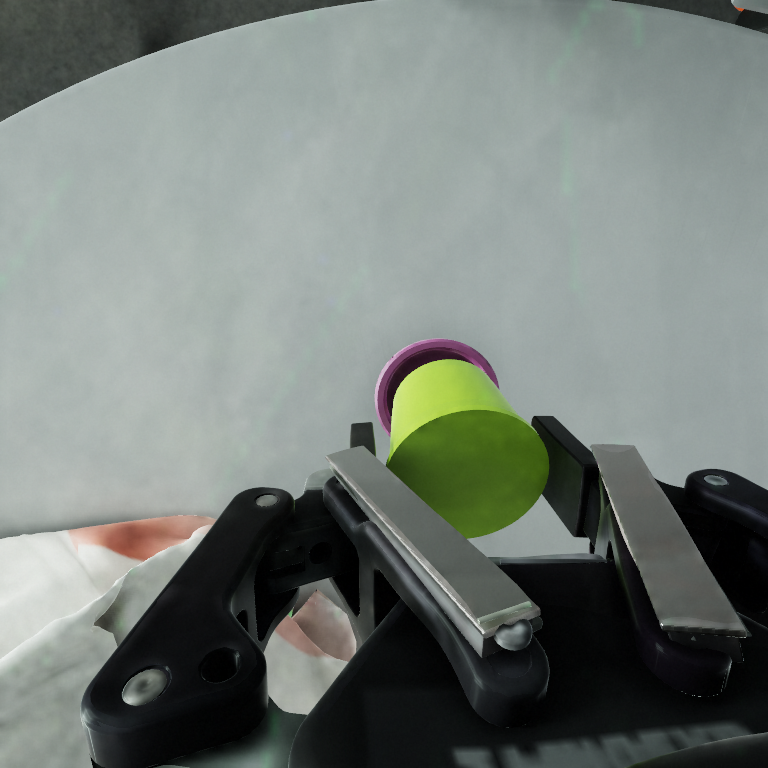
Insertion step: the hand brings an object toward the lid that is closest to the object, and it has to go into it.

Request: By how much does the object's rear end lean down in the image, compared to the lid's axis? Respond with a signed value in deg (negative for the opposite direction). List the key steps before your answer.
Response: Leading end at [443, 402]
30 mm back along its center line: [461, 446]
If it were straight, that would be at [461, 419]
The difference has a component of 28.3 px down in the image
At about 3.14 px/mm, that's 28.3 / 3.14 = 9.0 mm
Its rear end leans asin(9.0 / 30) = 17° that way, so its leading end points up in the image
So: 17

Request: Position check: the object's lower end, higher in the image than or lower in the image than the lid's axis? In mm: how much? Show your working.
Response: Leading end at [443, 402], lid at [438, 398]
Gap along the axis ≈ 18.6 mm
Pushed straight in, it lands at [435, 394]
Its miss has a component of 3.9 px up in the image
Scale that way ≈ 2.45 px/mm
Offset = 3.9 / 2.45 = 1.6 mm
So: 1.6 mm higher

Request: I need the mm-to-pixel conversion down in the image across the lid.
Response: 2.4
